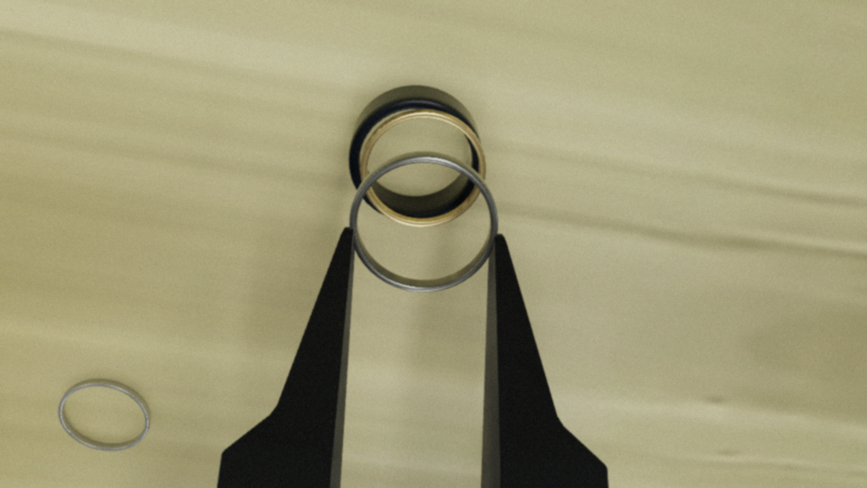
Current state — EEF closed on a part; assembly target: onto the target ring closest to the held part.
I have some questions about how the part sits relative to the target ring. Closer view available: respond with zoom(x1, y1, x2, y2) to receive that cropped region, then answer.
zoom(250, 10, 590, 350)
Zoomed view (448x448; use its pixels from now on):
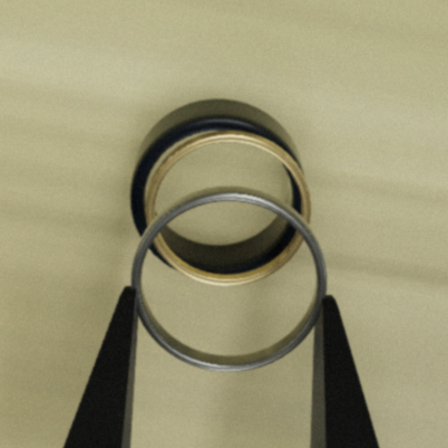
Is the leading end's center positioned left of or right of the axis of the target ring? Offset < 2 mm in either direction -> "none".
none
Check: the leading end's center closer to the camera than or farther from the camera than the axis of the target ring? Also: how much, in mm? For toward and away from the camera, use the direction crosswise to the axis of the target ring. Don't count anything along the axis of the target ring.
2.8 mm closer
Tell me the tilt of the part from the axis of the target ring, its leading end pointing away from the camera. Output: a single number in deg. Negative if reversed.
5
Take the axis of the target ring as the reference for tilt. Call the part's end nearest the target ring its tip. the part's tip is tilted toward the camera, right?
no
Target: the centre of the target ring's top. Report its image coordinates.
[228, 213]
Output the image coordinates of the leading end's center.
[229, 277]
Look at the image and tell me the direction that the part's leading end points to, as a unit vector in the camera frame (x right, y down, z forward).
[-0.01, -0.42, 0.91]
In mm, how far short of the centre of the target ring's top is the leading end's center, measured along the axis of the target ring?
22.9 mm
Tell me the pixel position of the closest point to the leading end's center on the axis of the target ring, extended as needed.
[233, 299]
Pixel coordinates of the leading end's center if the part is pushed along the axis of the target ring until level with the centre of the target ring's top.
[224, 193]
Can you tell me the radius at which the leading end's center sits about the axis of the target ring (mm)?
2.8
